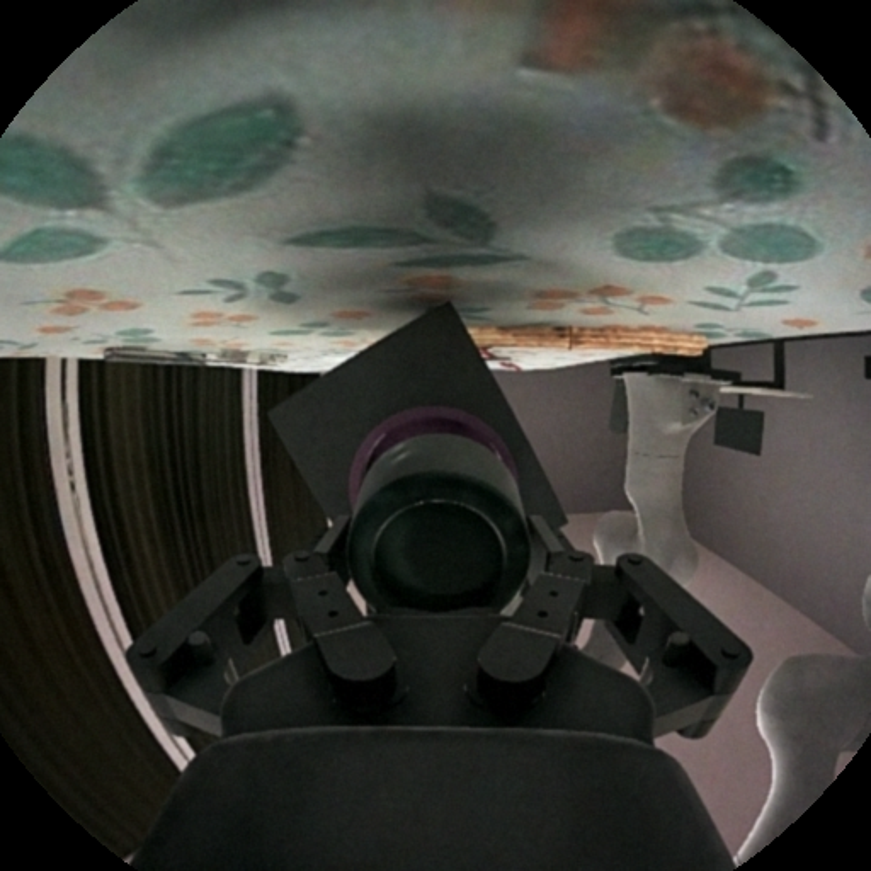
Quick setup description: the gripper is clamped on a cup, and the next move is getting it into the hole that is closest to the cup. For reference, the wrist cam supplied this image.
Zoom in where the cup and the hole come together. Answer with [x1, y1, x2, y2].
[300, 320, 630, 650]
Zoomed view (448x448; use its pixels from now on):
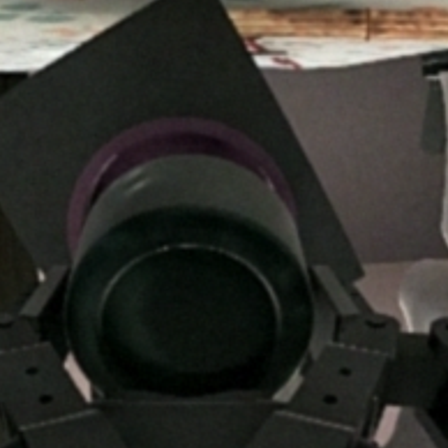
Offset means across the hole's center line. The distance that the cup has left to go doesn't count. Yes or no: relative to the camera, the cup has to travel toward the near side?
Yes
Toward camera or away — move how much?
4 mm toward the camera.
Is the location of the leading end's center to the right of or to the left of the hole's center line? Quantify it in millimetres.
4 mm right
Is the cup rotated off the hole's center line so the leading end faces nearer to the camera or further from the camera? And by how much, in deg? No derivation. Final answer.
0 deg
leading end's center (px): x=189, y=265
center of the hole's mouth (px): x=181, y=234
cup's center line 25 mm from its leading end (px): x=189, y=294
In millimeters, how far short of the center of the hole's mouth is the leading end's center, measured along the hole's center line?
Hard to tell at this size: roughly 9 to 29 mm. A closer look would help.
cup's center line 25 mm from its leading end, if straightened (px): x=188, y=294
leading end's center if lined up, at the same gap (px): x=179, y=253
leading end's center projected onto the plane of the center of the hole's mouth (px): x=190, y=245
